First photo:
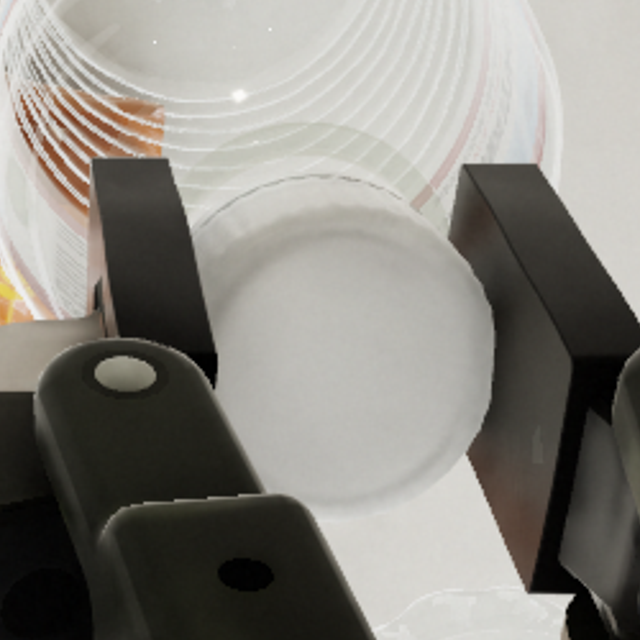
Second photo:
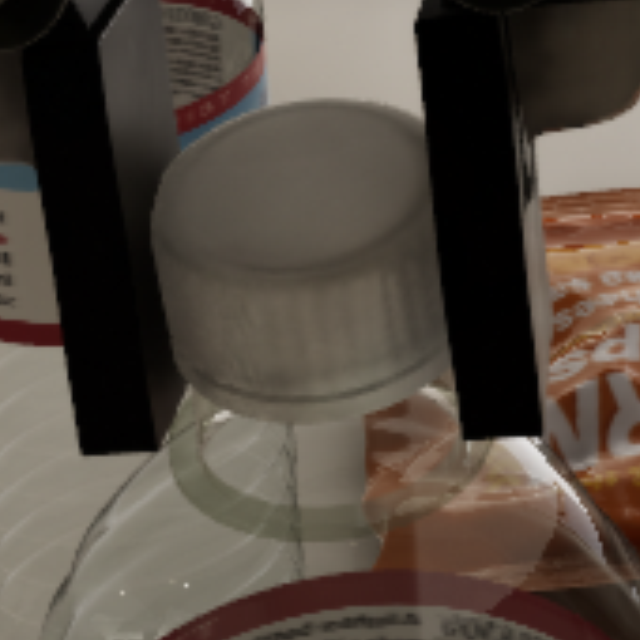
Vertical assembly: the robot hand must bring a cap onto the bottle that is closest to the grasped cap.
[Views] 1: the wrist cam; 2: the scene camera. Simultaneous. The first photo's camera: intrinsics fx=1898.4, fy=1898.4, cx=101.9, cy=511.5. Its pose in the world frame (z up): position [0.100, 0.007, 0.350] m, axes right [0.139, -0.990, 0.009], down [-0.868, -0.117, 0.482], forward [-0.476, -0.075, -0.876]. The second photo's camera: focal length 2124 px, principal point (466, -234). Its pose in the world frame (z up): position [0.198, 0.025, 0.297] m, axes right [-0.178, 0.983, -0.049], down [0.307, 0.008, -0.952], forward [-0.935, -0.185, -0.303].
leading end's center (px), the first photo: (308, 327)
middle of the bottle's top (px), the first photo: (300, 278)
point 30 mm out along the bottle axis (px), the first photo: (337, 416)
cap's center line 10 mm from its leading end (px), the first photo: (328, 357)
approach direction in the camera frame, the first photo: [-0.01, -0.48, 0.88]
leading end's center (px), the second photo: (326, 311)
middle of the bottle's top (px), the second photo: (330, 423)
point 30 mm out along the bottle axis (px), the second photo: (307, 128)
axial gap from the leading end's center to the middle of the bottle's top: 11.7 mm
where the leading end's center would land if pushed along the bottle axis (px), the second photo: (335, 422)
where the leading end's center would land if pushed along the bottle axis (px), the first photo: (295, 278)

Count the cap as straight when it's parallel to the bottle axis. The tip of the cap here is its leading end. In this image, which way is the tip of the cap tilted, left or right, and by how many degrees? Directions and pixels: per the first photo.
Left, 5 degrees

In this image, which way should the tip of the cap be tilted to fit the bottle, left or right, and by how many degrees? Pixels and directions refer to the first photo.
Right, 5 degrees

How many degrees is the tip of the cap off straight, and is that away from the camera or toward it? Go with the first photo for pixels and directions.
7°, away from the camera

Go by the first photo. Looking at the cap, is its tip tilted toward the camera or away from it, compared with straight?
away

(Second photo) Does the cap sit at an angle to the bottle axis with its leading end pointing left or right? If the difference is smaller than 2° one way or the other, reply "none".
right

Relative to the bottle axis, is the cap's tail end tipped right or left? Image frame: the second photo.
left

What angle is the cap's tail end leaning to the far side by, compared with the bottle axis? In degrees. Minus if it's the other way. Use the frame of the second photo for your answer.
-8
